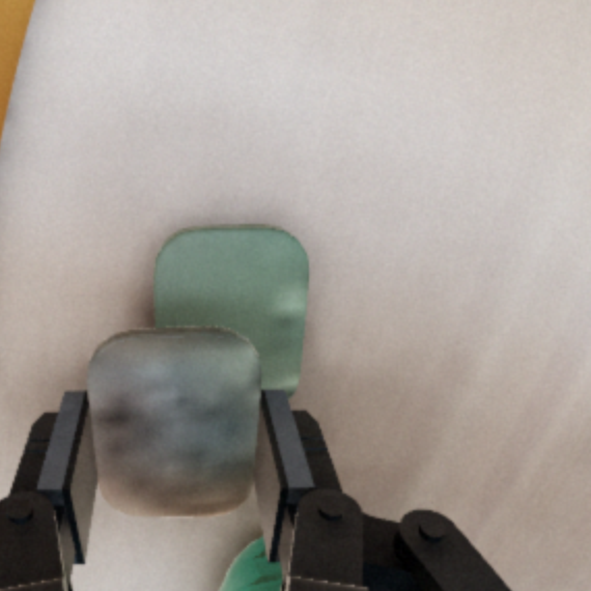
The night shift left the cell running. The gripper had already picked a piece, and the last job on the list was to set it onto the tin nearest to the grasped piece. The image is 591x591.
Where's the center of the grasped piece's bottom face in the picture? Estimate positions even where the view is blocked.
(174, 427)
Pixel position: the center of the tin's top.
(232, 328)
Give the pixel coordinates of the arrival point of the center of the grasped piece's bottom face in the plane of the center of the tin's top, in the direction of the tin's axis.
(173, 384)
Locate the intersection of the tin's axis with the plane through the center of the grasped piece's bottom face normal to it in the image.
(241, 365)
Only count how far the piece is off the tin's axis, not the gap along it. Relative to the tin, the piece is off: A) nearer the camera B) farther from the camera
B
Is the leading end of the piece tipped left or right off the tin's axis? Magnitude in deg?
right, 1°
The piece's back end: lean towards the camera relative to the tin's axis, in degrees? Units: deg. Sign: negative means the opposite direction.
0
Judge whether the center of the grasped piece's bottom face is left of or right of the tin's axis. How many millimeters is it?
left, 17 mm
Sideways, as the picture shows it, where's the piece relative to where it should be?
Too far left
